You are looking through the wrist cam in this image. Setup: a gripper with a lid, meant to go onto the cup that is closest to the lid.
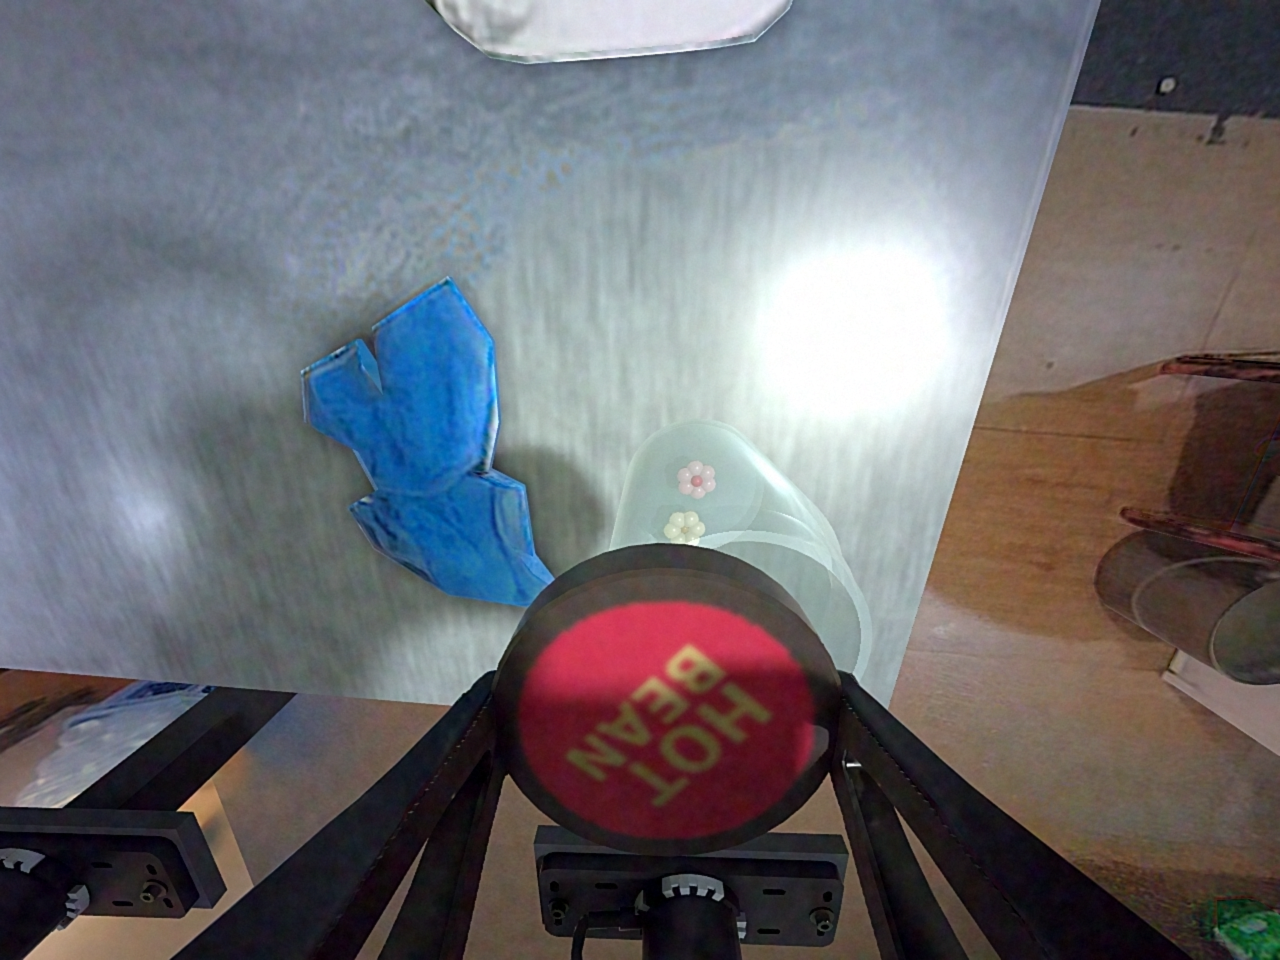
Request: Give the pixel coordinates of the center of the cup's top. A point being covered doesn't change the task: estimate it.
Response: (740, 648)

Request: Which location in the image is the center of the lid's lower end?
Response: (663, 688)

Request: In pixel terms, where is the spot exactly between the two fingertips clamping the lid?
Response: (663, 690)

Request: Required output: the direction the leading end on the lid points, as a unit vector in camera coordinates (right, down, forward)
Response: [0.03, -0.28, 0.96]

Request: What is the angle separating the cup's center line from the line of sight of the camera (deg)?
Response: 40 degrees

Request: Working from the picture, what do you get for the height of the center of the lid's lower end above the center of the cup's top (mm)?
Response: 6 mm

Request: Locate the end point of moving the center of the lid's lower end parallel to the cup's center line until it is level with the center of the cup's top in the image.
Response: (663, 669)

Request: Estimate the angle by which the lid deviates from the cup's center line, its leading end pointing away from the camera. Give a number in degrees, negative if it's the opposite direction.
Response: +1

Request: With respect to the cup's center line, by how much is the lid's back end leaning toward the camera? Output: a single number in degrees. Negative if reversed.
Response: +1

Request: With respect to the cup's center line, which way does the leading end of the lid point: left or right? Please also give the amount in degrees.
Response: left, 1 degree

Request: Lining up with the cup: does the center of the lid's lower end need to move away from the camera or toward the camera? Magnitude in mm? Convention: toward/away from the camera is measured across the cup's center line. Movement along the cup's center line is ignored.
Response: toward, 4 mm
